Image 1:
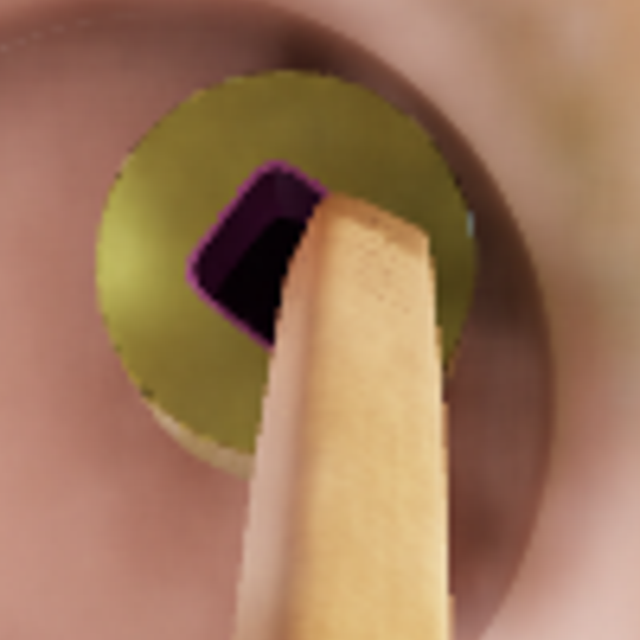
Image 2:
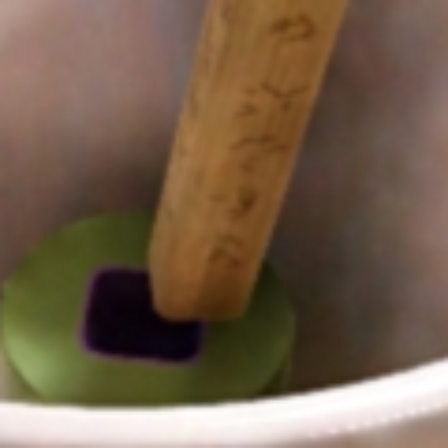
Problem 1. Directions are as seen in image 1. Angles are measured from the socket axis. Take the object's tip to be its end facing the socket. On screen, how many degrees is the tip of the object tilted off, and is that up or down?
11°, up
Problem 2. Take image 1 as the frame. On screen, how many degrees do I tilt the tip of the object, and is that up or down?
11°, down
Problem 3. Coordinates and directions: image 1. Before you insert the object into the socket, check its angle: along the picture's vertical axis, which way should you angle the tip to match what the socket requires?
Down
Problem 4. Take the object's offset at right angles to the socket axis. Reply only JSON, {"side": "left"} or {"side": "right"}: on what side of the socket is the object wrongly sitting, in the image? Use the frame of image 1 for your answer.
{"side": "right"}
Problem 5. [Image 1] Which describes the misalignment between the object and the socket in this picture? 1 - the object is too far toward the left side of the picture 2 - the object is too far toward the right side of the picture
2
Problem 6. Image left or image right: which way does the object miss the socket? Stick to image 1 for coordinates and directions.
Image right
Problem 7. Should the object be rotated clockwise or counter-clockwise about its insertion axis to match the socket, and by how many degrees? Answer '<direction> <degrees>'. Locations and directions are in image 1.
clockwise 14
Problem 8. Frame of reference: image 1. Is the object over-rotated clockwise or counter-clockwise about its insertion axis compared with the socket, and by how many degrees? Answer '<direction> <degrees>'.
counter-clockwise 14
